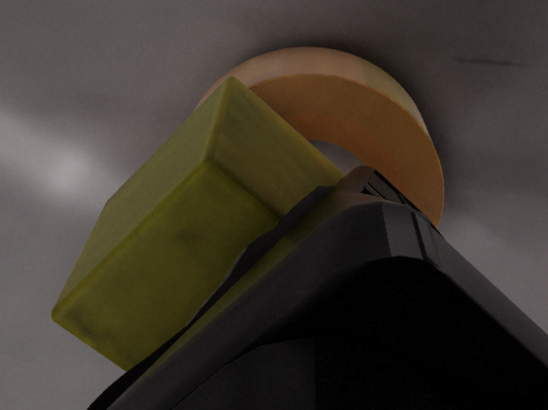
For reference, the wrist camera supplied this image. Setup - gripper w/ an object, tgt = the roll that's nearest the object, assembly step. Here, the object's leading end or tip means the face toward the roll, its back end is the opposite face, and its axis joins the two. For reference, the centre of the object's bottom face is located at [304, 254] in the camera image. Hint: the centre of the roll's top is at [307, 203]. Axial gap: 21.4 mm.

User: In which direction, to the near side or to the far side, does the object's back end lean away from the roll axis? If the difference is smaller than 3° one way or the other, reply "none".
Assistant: none
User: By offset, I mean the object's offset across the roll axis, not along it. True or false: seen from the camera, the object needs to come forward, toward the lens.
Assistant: False
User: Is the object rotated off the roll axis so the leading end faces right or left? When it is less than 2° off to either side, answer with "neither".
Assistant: neither
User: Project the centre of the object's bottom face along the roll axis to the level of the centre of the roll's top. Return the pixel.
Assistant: [302, 190]
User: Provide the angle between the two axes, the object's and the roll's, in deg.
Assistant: 1
